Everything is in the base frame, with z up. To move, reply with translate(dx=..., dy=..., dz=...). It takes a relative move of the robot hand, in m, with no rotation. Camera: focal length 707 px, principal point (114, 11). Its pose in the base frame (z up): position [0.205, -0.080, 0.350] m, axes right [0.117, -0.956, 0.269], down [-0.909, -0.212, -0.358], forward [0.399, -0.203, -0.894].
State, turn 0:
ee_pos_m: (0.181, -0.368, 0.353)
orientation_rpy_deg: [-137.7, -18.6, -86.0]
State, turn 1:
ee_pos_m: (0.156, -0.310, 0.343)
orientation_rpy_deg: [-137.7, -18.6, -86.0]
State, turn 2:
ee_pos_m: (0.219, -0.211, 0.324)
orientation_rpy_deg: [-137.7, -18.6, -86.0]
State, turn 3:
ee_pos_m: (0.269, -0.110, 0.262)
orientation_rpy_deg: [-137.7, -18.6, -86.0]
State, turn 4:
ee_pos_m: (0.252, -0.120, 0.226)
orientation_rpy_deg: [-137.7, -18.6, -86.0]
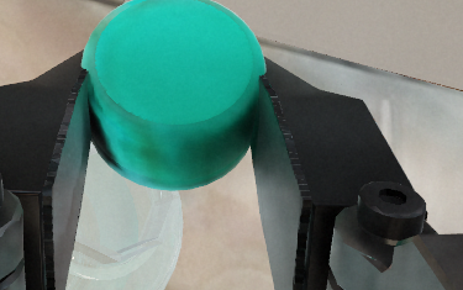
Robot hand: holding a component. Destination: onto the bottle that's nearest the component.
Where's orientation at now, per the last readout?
[-137.7, -18.6, -86.0]
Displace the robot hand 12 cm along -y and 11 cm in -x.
translate(dx=-0.110, dy=-0.120, dz=0.000)
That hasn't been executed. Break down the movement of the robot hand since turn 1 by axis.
(0.096, 0.190, -0.117)
